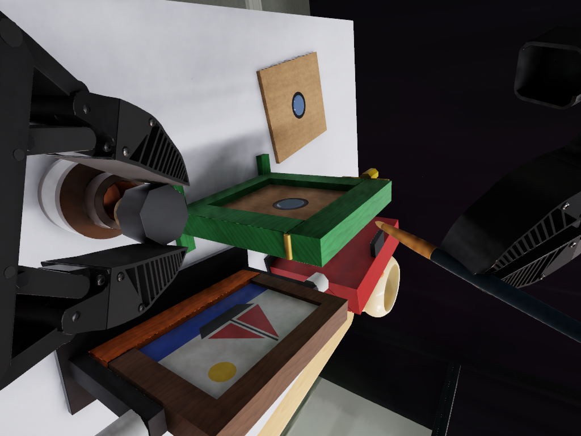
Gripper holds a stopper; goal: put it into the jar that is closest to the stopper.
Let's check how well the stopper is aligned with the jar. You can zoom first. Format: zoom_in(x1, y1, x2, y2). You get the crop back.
zoom_in(40, 140, 190, 290)
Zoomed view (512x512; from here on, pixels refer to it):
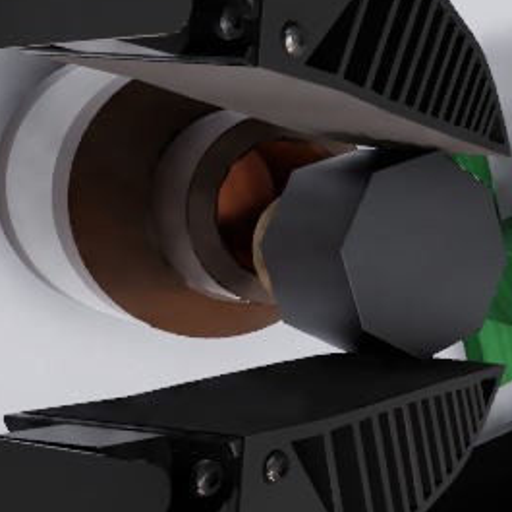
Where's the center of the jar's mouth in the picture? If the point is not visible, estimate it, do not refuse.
(288, 209)
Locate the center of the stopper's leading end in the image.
(306, 248)
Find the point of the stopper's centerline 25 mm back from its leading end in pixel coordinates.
(413, 253)
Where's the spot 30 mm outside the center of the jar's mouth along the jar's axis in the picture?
(393, 229)
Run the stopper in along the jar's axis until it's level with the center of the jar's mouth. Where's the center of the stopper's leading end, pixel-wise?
(260, 238)
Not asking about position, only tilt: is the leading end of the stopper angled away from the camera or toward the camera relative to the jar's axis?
toward
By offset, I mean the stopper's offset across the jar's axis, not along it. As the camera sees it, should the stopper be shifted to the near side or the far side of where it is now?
the far side
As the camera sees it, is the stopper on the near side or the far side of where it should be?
the near side
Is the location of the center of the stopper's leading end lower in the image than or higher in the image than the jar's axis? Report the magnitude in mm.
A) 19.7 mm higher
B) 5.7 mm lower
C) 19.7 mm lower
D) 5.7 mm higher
B
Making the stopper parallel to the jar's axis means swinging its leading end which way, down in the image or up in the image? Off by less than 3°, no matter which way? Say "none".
up
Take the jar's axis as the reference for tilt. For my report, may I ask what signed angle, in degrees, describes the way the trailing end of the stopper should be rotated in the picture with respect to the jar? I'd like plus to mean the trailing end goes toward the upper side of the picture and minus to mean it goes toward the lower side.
-6°
